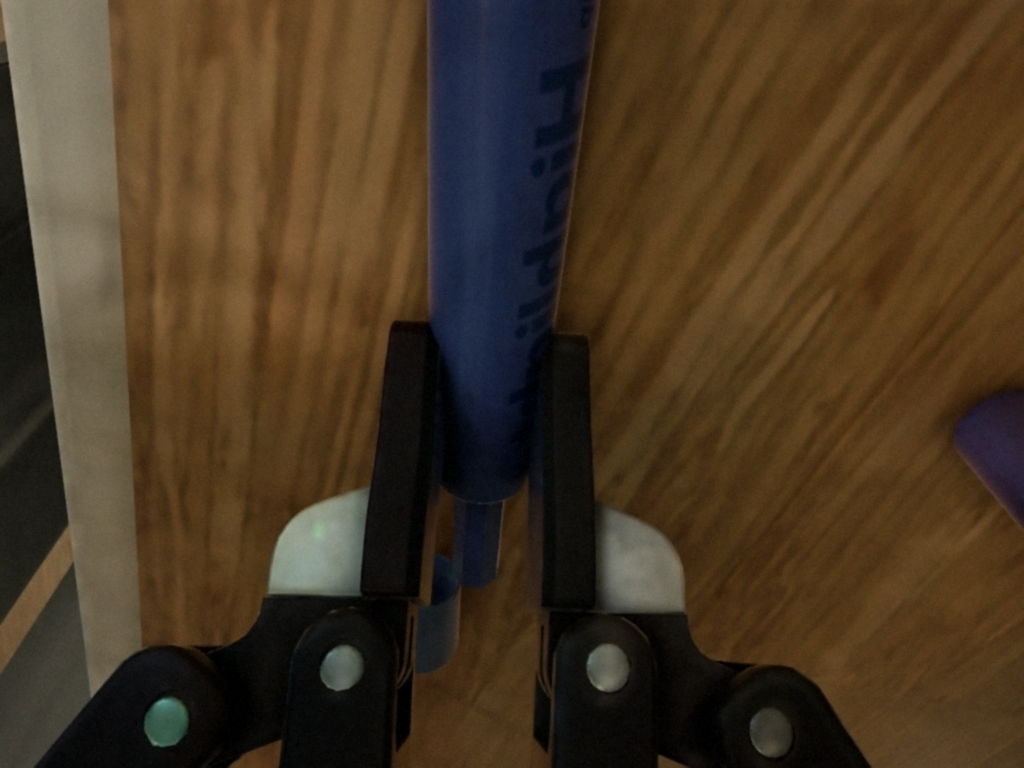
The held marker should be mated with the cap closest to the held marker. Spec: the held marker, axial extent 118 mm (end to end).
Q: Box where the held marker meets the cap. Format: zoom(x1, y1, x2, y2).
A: zoom(270, 350, 670, 750)
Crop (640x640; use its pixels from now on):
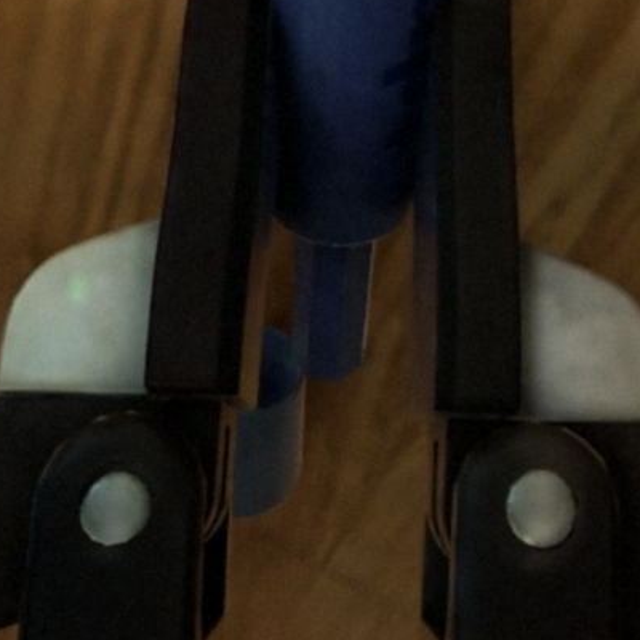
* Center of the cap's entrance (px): (251, 366)
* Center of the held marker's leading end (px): (328, 349)
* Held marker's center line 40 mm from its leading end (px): (345, 91)
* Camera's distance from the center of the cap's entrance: 15.2 cm
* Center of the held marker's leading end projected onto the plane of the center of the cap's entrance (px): (312, 433)

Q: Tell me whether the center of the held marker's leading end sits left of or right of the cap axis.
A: Right

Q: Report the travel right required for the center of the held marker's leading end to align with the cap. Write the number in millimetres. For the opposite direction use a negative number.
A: -9

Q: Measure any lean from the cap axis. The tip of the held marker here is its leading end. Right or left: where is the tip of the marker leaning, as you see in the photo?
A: right

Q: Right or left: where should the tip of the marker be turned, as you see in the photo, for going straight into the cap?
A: left

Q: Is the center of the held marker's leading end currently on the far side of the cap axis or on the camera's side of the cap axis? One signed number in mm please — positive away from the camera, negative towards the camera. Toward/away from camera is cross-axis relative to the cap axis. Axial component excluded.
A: -9

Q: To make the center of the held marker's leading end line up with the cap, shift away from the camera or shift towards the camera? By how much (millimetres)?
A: Away, 9 mm
